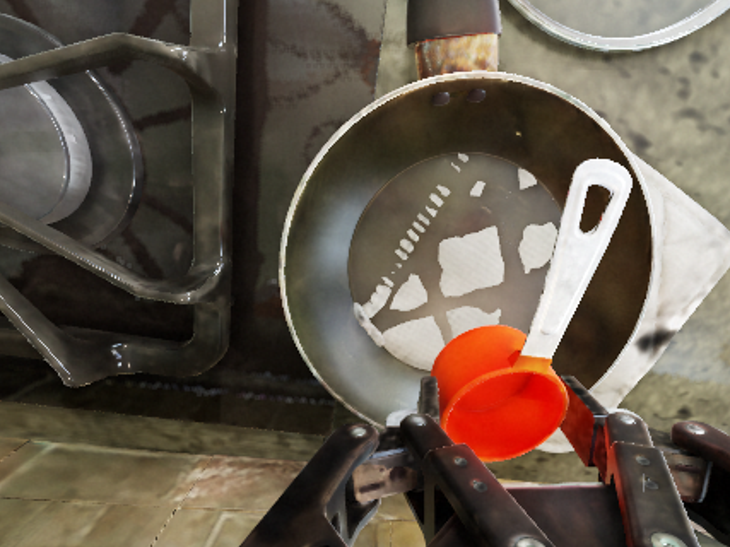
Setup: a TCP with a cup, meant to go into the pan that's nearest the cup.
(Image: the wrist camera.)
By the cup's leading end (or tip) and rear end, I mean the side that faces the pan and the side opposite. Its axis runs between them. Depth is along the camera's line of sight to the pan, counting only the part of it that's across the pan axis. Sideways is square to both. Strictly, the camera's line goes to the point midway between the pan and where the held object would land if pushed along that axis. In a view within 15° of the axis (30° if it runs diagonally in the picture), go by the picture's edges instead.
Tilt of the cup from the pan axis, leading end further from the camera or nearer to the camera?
nearer

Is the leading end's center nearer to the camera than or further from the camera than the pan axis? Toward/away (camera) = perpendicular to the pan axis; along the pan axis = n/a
further

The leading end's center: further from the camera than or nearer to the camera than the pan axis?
further

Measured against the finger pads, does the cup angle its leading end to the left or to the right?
left

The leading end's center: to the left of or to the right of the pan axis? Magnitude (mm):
14 mm left

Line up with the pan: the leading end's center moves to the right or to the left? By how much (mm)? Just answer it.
14 mm right
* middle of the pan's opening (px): (473, 291)
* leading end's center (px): (483, 368)
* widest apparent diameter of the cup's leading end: 108 px
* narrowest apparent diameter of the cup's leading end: 79 px
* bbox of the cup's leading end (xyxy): [430, 323, 535, 407]
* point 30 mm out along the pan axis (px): (486, 310)
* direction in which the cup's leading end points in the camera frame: [-0.17, -0.54, 0.82]

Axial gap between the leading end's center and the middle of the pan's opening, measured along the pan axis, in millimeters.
Hard to tell at this size: probably 27 to 48 mm. A closer look would help.
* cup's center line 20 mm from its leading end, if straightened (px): (493, 391)
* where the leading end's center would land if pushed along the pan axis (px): (469, 338)
